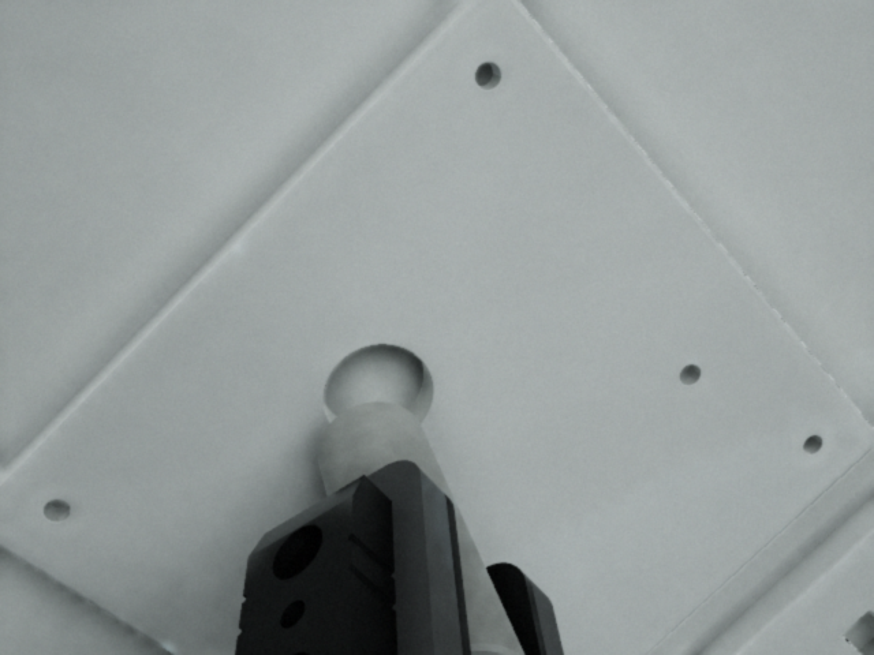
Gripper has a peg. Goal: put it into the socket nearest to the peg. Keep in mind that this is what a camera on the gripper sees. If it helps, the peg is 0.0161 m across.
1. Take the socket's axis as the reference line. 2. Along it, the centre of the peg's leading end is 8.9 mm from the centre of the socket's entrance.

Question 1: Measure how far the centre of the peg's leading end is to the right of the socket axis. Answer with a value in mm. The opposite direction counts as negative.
-4
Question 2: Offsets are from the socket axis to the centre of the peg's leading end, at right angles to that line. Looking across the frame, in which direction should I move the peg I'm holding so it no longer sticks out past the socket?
To the right.
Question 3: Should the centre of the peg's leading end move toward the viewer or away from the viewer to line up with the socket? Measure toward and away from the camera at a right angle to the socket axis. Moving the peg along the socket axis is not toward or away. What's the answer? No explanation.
toward
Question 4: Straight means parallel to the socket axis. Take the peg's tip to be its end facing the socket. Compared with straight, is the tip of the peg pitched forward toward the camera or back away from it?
The tip is pitched forward toward the camera.
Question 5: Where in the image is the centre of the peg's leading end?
(371, 447)
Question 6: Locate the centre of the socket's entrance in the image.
(379, 396)
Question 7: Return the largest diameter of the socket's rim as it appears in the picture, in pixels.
111
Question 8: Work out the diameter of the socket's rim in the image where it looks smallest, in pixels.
98
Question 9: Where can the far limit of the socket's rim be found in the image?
(396, 442)
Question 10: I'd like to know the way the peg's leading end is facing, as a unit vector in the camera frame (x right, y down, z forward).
[-0.25, -0.43, 0.87]
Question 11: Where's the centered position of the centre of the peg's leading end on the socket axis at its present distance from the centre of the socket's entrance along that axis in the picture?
(389, 421)
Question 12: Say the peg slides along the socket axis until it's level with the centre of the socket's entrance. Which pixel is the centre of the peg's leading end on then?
(362, 421)
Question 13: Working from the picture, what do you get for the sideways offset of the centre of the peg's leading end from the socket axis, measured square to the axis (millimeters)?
5
